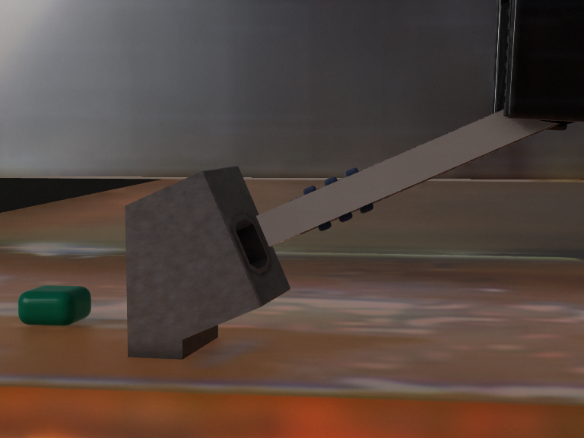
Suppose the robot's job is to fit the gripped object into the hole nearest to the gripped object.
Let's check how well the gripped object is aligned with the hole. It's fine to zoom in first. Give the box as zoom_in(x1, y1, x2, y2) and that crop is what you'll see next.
zoom_in(170, 80, 490, 400)
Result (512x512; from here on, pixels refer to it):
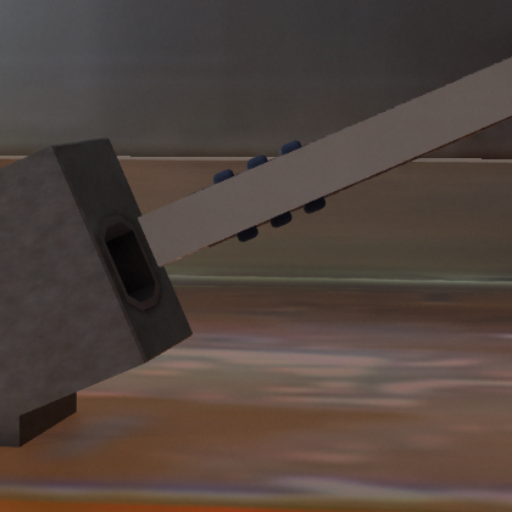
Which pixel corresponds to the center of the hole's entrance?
[130, 261]
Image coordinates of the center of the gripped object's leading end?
[149, 242]
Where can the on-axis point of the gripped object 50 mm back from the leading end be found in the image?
[388, 140]
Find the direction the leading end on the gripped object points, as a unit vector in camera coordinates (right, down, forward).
[-0.92, 0.39, 0.00]
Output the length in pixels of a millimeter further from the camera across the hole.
1.4
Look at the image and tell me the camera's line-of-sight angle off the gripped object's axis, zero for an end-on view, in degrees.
89°
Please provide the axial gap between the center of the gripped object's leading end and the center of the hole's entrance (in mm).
5 mm
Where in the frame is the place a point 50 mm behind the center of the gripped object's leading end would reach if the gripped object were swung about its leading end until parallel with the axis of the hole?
[387, 140]
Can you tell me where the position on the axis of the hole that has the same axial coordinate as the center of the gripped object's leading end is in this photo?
[153, 252]
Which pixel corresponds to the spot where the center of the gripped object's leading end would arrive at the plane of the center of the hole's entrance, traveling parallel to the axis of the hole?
[126, 252]
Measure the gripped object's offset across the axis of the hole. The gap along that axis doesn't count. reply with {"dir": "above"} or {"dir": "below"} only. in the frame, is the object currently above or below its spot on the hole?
{"dir": "above"}
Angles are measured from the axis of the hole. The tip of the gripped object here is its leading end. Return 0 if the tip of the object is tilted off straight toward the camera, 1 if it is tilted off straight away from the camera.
0
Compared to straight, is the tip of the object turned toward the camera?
Yes
